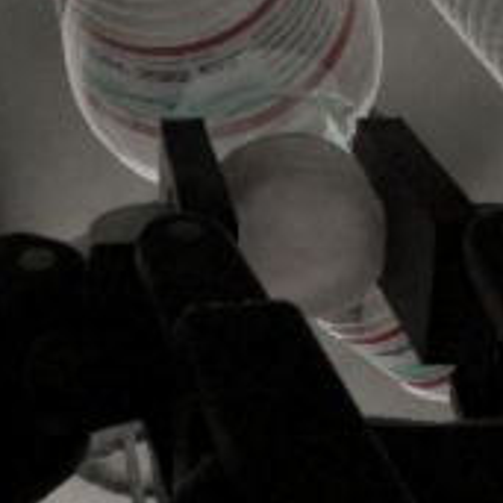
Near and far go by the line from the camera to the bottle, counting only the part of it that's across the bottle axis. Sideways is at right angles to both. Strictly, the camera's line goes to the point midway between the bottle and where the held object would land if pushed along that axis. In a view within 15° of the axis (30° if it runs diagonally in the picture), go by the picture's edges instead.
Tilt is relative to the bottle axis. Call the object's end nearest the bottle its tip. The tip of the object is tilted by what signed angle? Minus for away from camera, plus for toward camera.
-14.5°
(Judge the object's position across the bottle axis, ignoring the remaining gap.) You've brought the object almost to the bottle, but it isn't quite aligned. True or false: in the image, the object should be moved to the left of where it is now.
False
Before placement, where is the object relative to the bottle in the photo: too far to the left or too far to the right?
It's too far to the left.
